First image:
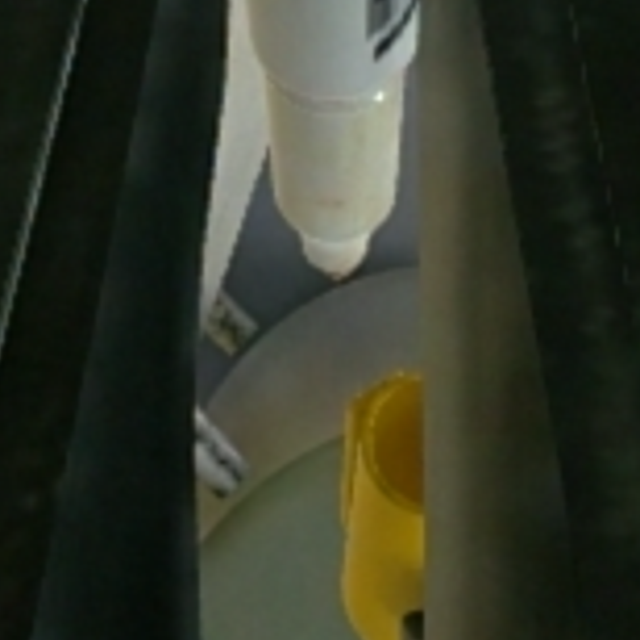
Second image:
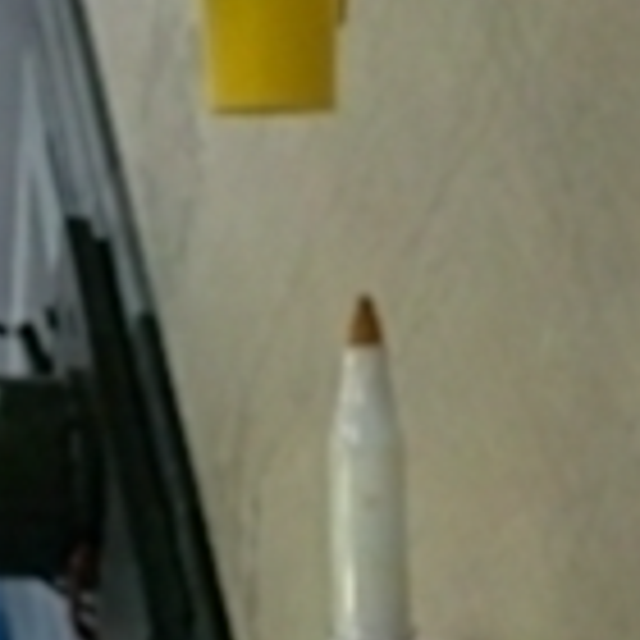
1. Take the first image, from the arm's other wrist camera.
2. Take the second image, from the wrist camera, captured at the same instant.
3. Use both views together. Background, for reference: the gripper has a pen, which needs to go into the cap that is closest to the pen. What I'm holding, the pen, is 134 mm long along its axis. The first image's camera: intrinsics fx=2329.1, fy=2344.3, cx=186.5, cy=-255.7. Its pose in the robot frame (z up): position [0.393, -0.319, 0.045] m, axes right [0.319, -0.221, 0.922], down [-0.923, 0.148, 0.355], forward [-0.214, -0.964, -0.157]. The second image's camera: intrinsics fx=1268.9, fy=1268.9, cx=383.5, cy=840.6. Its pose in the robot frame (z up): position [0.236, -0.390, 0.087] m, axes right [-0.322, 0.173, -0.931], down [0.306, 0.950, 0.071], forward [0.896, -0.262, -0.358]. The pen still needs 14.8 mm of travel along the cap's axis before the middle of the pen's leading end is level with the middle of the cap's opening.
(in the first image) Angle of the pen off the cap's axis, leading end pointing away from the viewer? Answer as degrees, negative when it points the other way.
-2.2

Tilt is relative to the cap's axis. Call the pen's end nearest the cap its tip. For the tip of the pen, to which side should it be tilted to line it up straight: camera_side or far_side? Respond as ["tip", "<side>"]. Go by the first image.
["tip", "far_side"]

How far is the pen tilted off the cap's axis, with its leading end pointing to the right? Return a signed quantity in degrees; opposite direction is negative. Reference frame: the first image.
+0.9

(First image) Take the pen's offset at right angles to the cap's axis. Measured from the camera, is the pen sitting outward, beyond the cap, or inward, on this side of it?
Outward
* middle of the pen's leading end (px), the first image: x=334, y=271
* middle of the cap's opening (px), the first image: x=435, y=441
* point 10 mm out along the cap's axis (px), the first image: x=441, y=395
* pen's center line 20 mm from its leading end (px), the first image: x=334, y=136
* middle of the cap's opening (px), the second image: x=274, y=112
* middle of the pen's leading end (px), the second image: x=364, y=294
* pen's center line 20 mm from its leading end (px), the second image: x=370, y=504
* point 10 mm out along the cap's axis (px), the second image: x=279, y=242
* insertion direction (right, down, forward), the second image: [-0.01, -0.89, -0.46]
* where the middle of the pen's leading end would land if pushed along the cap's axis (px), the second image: x=362, y=115
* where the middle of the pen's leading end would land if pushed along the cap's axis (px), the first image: x=332, y=346

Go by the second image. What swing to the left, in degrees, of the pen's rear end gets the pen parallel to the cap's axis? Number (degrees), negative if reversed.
+0.8
